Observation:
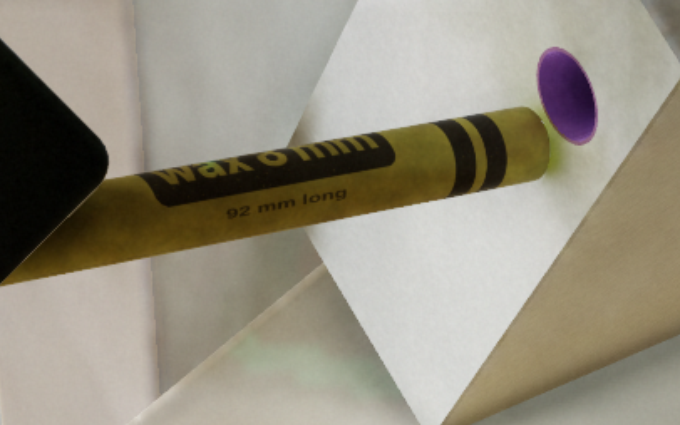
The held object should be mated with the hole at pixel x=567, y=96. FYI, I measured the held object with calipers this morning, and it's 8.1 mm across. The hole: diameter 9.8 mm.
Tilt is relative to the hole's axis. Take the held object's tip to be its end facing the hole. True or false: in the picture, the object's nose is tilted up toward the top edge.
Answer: False
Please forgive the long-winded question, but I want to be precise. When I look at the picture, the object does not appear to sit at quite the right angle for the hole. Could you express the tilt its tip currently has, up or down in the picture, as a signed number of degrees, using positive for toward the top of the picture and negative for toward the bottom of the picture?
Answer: -8°
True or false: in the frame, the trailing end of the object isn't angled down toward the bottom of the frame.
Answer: True
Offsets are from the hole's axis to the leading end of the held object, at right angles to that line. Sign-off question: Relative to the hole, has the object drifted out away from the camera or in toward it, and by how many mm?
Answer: Out away from the camera, 9 mm
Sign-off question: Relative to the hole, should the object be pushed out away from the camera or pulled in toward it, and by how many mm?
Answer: In toward the camera, 9 mm
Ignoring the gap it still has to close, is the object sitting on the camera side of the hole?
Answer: No
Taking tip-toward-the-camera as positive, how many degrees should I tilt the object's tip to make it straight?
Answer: 6 degrees
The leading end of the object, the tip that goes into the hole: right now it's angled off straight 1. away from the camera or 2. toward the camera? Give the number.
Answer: 1
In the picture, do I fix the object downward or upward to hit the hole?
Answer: Fix it upward in the picture.
